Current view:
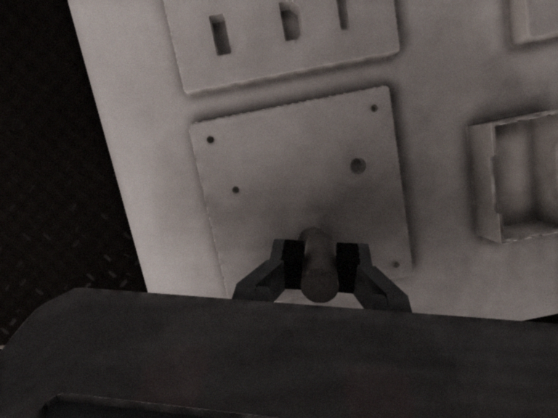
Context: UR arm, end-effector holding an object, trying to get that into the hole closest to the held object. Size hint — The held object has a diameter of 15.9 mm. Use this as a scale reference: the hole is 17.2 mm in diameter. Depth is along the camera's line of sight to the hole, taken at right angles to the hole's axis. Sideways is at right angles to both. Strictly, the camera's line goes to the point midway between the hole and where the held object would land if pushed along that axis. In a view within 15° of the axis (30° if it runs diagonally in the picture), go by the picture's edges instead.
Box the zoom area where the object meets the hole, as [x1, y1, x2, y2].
[270, 190, 370, 290]
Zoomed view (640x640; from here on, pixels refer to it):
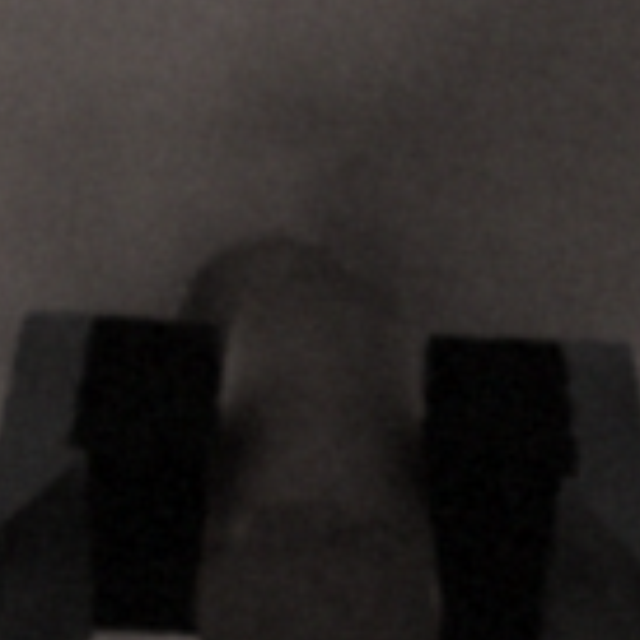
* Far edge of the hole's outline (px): (320, 407)
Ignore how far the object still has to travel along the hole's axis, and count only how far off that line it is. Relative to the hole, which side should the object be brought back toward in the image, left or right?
Left
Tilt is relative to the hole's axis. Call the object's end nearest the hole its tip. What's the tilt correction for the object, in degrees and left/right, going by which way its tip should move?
10.6° left
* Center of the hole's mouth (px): (274, 327)
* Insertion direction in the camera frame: [-0.04, -0.16, 0.99]
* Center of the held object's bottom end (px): (320, 349)
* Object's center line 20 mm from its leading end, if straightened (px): (361, 417)
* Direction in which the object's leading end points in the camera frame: [0.12, -0.25, 0.96]
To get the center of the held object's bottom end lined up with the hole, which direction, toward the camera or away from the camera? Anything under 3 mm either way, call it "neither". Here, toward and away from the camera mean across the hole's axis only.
neither
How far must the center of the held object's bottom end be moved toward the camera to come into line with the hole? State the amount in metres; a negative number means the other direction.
+0.0020
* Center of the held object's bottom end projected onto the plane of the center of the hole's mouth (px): (310, 332)
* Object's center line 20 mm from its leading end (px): (319, 438)
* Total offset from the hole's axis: 0.0033 m
